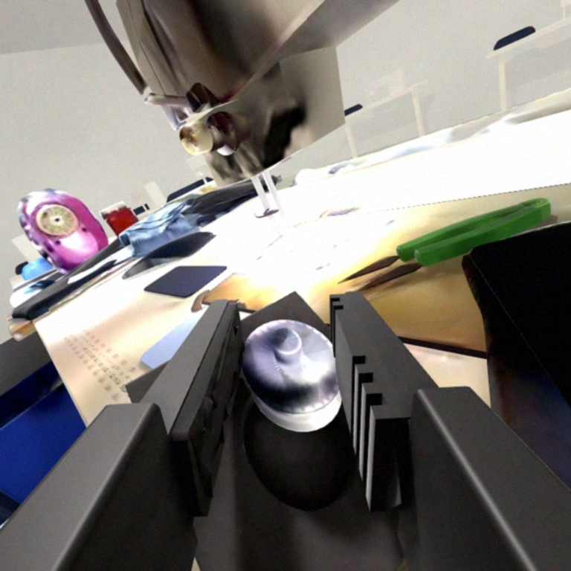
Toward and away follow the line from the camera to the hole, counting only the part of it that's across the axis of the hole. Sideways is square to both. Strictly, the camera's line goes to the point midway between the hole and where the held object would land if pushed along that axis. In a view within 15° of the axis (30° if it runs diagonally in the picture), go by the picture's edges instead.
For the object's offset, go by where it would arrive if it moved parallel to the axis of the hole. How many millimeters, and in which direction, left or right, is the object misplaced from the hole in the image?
5.3 mm, left

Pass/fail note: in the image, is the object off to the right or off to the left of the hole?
Off to the left

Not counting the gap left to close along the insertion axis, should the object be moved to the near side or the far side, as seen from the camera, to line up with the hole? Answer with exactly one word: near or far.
near

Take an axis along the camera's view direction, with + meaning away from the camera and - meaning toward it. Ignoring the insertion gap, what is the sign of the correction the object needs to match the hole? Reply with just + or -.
-

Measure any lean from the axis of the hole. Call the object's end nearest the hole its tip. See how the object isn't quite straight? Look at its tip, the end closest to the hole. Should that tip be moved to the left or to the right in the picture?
Left

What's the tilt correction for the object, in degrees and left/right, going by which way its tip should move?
10° left

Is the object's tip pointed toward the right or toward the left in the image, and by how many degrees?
Toward the right, 10°

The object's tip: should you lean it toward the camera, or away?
away

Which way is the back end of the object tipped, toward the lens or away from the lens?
Away from the lens

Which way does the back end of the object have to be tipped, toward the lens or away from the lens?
Toward the lens
